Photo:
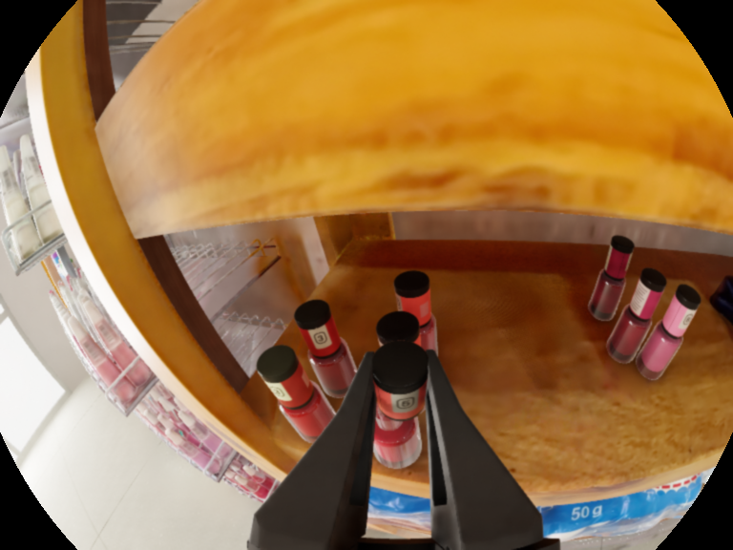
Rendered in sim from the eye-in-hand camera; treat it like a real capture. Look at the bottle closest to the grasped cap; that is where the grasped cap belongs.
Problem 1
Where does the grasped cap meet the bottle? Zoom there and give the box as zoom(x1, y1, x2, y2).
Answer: zoom(370, 340, 470, 440)
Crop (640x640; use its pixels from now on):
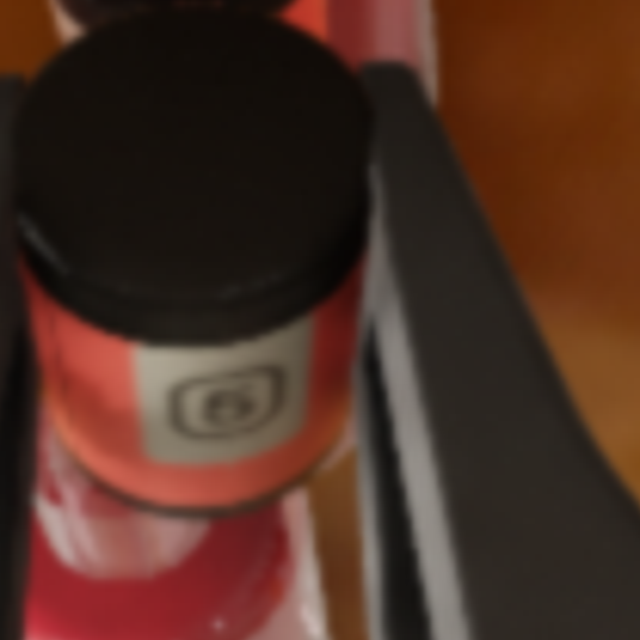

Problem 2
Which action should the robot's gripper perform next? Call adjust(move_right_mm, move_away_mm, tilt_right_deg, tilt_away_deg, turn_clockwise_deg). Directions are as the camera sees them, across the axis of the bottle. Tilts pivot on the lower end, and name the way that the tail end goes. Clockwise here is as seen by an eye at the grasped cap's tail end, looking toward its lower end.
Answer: adjust(-7.4, -0.6, -3, 4, 0)

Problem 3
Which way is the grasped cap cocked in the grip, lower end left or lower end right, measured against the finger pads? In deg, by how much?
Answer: 0°

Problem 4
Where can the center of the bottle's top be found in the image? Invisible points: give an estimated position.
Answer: (108, 441)

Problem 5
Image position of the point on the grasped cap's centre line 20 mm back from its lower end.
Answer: (195, 244)

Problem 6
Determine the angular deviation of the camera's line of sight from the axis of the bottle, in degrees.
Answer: 30

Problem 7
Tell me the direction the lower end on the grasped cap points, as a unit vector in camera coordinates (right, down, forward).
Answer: [0.12, 0.80, 0.59]

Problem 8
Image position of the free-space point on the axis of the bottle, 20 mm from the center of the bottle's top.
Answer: (68, 296)

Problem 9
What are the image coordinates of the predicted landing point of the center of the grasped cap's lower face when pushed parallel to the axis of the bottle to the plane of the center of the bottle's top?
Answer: (206, 412)

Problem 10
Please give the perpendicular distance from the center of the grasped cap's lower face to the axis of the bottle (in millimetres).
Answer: 7.4
